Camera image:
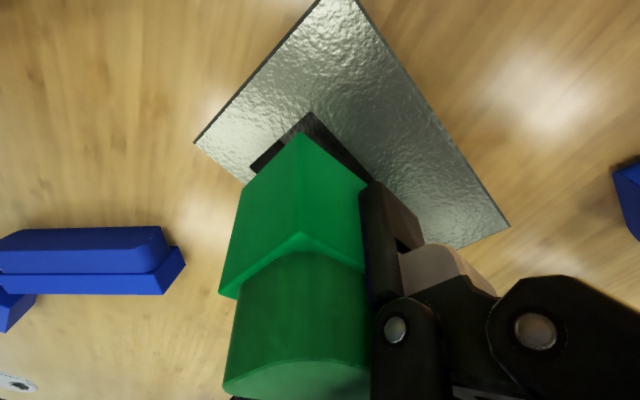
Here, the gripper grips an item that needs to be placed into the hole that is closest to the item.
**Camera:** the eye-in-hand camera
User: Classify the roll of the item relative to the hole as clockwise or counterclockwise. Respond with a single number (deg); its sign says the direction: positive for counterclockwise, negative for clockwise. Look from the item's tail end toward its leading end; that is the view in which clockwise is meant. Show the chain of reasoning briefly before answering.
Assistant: Across its leading end, its midline runs from (308, 229) to (368, 184)
Matched to the hole, that would run from (306, 228) to (370, 186)
So it's rolled about 4° counterclockwise
=> 4

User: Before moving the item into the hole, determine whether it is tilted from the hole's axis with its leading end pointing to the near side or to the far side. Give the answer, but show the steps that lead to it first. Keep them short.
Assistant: If it were straight, the item would be seen about 39° from end-on
It's seen about 46° from end-on
Its tail end leans 46 - 39 = 7° to the far side, so its leading end points to the near side
=> near side

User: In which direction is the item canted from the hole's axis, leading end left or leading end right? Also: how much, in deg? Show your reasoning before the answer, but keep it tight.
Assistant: Leading end at (336, 208)
50 mm back along its center line: (355, 354)
If it were straight, that would be at (330, 345)
The difference has a component of 25.9 px right
At about 4.22 px/mm, that's 25.9 / 4.22 = 6.1 mm
Its tail end leans asin(6.1 / 50) = 7° that way, so its leading end points left
=> 7 degrees left

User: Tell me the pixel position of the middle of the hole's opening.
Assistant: (337, 197)

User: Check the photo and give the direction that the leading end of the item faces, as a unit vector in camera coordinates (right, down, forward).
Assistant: [-0.05, -0.69, 0.72]

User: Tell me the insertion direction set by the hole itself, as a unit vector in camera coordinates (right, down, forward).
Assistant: [0.07, -0.61, 0.79]

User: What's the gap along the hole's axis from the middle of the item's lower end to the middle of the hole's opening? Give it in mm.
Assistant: 6.8 mm

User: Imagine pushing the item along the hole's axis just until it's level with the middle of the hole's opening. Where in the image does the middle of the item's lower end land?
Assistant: (336, 197)
